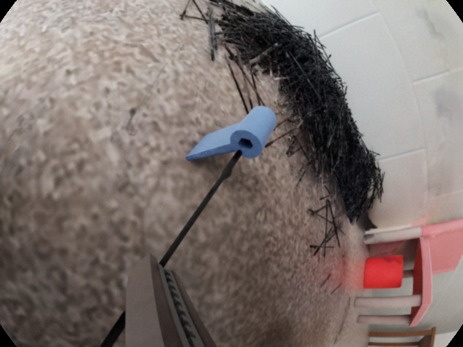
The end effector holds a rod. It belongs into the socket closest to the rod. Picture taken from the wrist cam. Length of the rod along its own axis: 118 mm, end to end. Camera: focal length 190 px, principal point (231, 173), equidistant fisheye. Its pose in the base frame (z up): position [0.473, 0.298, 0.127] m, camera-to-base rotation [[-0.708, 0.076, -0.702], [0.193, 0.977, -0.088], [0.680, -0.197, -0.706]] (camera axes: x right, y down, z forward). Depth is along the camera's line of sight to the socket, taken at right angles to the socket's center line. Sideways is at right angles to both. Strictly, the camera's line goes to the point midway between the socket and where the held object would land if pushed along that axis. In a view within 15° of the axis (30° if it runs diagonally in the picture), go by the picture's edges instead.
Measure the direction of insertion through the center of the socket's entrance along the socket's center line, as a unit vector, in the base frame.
[-0.78, -0.63, 0.00]
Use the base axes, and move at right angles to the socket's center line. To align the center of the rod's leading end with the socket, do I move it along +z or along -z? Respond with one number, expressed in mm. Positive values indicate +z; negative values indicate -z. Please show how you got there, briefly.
Move right ≈ 0.2 mm, along [-0.56, 0.70, 0.44]
Move to the far side ≈ -4.5 mm, along [-0.27, 0.34, -0.90]
z: 0.2 × 0.44 + -4.5 × -0.9 = 4.1 mm
=> 4.1
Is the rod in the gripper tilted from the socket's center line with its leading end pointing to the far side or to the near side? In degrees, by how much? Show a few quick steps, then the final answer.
Leading end at (240, 151)
50 mm back along its center line: (194, 216)
If it were straight, that would be at (194, 219)
The difference has a component of 2.5 px to the near side
At about 0.76 px/mm, that's 2.5 / 0.76 = 3.3 mm
Its tail end leans asin(3.3 / 50) = 4° that way, so its leading end points to the far side
=> Far side, 4 degrees
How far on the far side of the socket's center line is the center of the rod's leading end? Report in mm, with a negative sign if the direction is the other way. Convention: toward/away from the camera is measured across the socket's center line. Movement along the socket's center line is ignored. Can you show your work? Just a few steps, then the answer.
Leading end at (240, 151), socket at (245, 144)
Gap along the axis ≈ 2.5 mm
Pushed straight in, it lands at (242, 149)
Its miss has a component of 5.4 px to the far side
Scale that way ≈ 1.21 px/mm
Offset = 5.4 / 1.21 = 4.5 mm
=> 4.5
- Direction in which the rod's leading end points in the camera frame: [0.42, -0.63, 0.65]
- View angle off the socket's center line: 43 degrees
